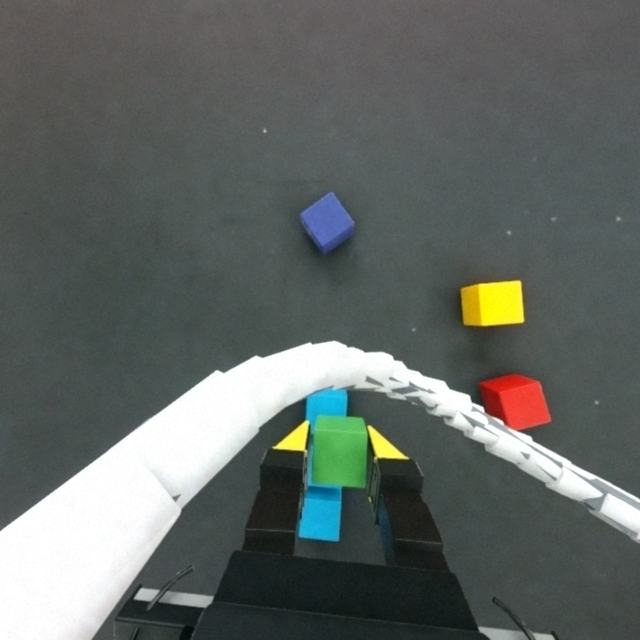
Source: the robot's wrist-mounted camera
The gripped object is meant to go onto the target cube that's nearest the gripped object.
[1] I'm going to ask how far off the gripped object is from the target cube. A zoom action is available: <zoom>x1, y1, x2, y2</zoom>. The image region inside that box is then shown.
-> <zoom>290, 380, 390, 480</zoom>
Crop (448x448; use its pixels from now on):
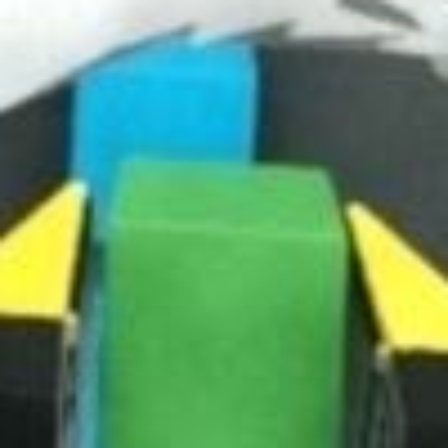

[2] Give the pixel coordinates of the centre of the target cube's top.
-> (161, 159)

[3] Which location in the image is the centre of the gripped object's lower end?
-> (219, 265)

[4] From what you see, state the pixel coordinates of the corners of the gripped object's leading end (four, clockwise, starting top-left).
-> (122, 155), (326, 168), (318, 378), (112, 363)

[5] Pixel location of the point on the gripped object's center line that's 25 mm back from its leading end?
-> (220, 335)

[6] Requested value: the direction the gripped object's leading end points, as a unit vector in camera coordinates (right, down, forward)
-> [0.06, 0.06, 1.00]

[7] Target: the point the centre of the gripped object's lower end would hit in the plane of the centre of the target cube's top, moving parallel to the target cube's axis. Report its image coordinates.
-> (218, 198)

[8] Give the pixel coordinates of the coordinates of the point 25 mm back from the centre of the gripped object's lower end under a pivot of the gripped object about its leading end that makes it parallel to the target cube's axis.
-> (220, 349)

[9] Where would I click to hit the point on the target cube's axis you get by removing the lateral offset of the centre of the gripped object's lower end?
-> (154, 221)

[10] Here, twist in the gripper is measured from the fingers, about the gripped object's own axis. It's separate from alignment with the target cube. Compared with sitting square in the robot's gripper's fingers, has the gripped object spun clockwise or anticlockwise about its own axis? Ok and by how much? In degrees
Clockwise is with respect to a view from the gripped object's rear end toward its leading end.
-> Anticlockwise, 1 degree

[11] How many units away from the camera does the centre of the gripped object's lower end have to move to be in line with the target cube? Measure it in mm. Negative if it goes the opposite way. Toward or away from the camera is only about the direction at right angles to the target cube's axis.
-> -6

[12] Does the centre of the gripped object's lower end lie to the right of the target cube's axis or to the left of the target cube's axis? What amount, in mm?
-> Right, 10 mm

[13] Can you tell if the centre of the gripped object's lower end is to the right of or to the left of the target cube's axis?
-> Right

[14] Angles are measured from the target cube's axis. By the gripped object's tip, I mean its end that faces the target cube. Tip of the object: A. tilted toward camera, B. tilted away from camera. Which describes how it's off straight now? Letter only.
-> B

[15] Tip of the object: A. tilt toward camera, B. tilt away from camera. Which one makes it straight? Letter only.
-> A
